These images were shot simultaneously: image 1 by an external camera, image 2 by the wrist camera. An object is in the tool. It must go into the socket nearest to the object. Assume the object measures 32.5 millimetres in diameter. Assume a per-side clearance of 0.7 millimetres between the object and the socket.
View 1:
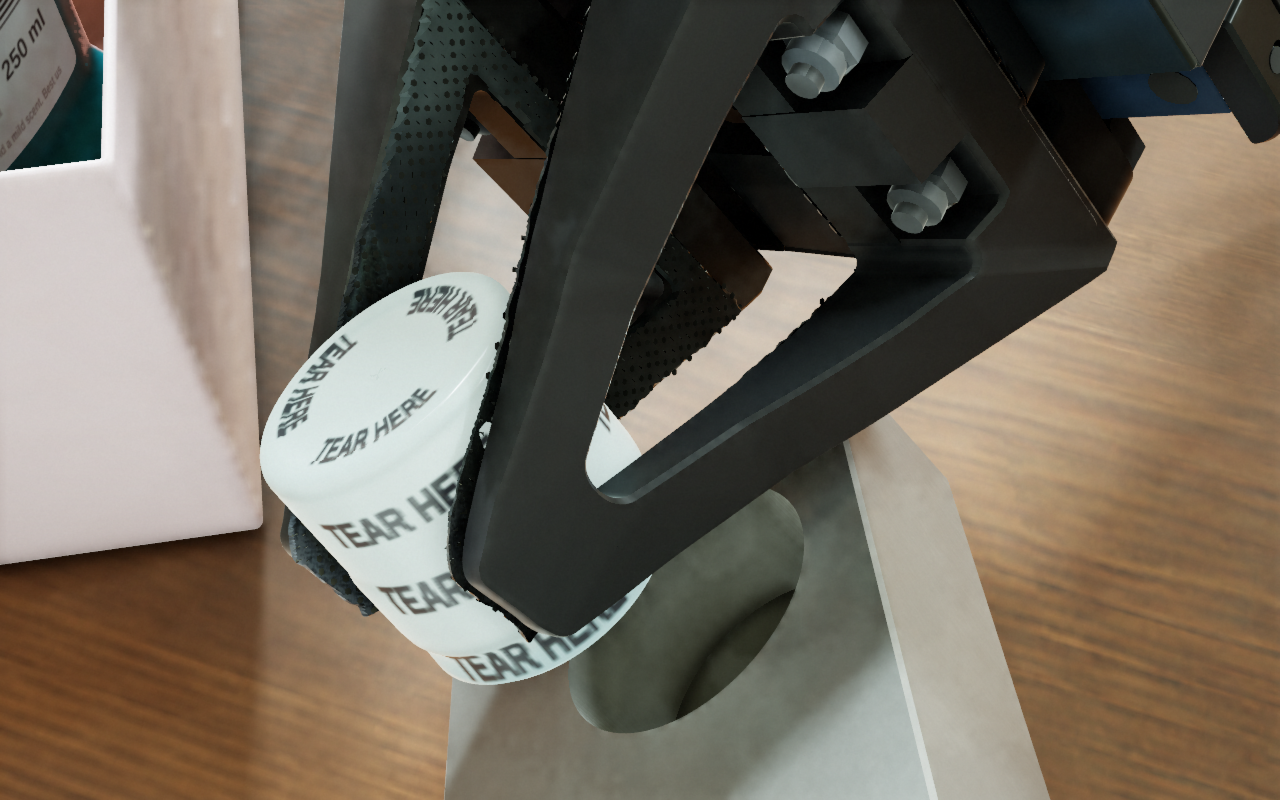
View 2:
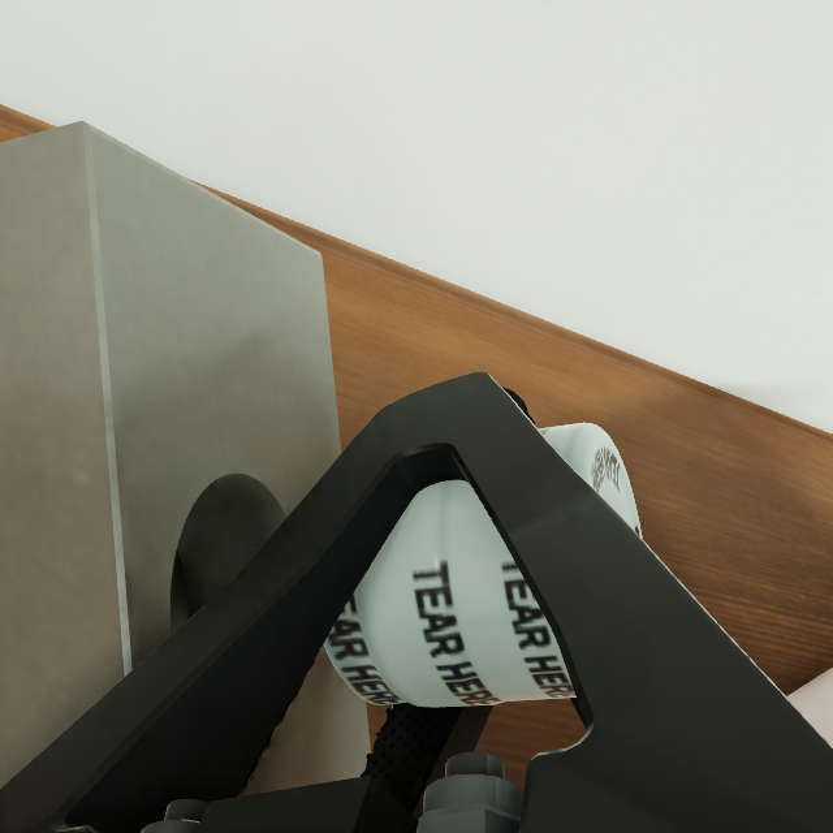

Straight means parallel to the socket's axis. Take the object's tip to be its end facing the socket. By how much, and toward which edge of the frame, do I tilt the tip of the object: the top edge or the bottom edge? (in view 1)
6° toward the top edge
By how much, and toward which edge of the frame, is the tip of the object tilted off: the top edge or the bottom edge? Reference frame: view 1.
6° toward the bottom edge
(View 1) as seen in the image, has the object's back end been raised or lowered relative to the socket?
it's been raised.
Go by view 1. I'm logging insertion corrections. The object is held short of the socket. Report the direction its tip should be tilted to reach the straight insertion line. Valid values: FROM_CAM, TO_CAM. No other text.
TO_CAM
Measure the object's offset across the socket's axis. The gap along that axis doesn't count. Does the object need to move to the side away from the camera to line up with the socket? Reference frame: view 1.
No
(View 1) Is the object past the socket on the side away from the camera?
Yes
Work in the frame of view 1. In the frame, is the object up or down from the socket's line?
It's down from the line in the frame.
